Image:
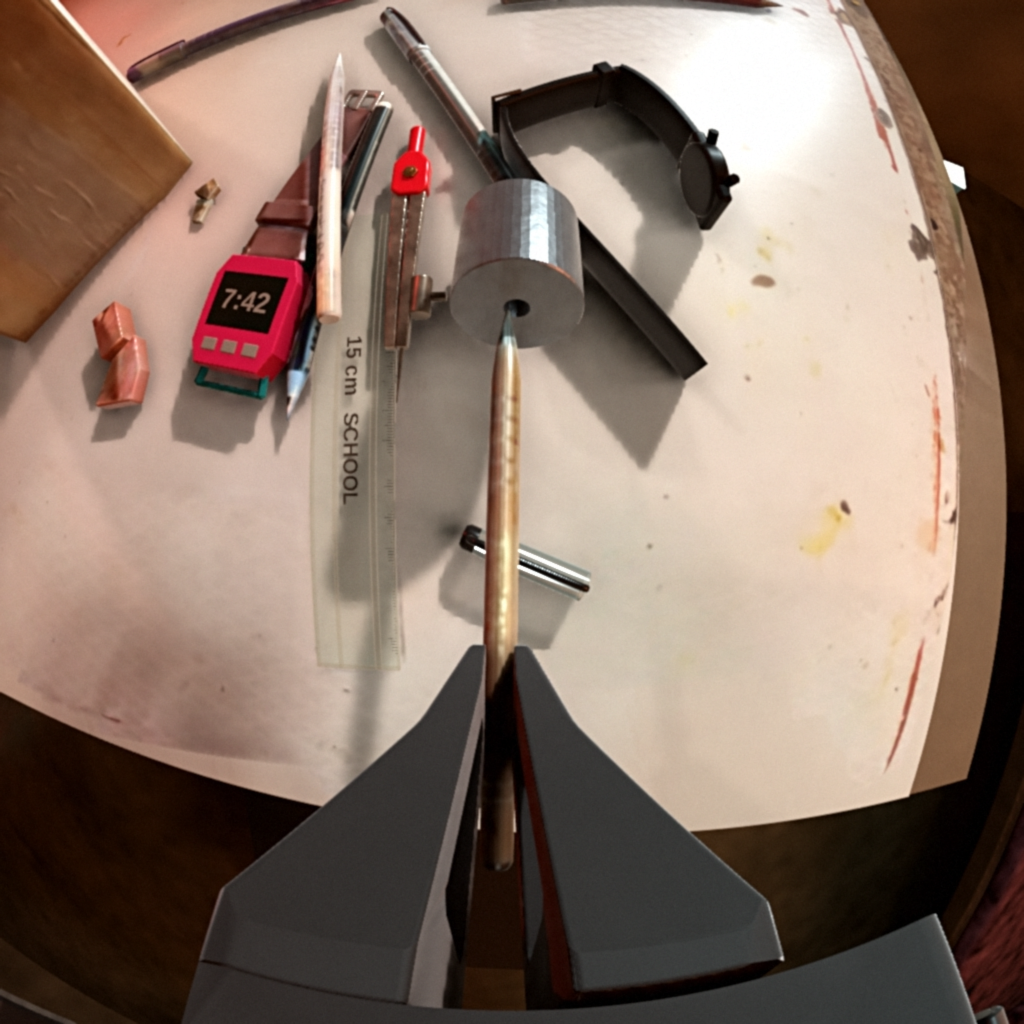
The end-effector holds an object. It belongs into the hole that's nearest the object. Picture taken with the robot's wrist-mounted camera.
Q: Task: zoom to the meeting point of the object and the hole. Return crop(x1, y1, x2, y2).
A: crop(430, 260, 590, 420)
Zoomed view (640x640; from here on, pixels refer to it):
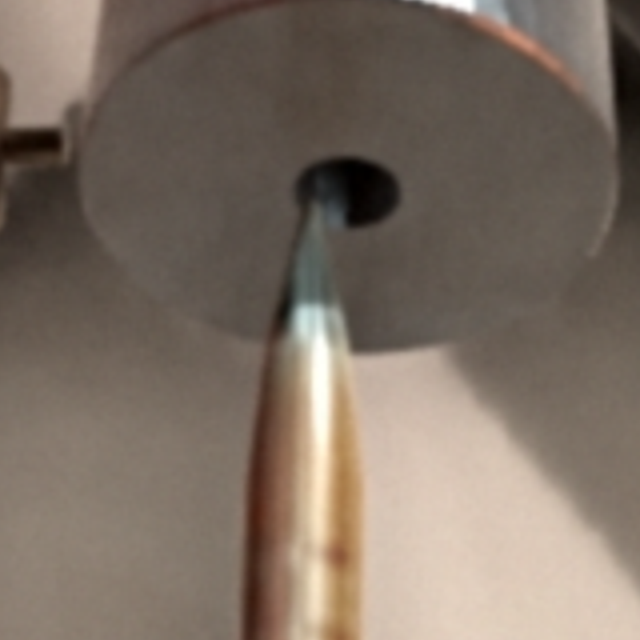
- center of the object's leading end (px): [310, 205]
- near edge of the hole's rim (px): [349, 156]
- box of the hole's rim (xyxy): [293, 156, 400, 228]
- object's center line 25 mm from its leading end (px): [301, 538]
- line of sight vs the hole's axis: 46.9°
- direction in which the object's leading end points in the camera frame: [0.02, -0.97, 0.24]
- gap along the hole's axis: 2.0 mm
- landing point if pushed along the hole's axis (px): [311, 184]
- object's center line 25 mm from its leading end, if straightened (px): [296, 514]
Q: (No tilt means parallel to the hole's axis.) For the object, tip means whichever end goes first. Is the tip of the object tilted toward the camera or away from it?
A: toward
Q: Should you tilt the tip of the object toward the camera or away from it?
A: away
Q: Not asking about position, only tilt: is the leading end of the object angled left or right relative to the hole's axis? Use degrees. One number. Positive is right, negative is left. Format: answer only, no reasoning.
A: -0.7
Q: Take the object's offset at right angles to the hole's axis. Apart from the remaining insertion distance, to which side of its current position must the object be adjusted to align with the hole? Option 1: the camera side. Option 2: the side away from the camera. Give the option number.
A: 2
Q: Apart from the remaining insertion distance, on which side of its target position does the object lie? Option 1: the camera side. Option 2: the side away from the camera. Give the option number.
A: 1
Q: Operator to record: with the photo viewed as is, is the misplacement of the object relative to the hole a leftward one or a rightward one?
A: Leftward
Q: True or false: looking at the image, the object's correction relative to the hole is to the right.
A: True
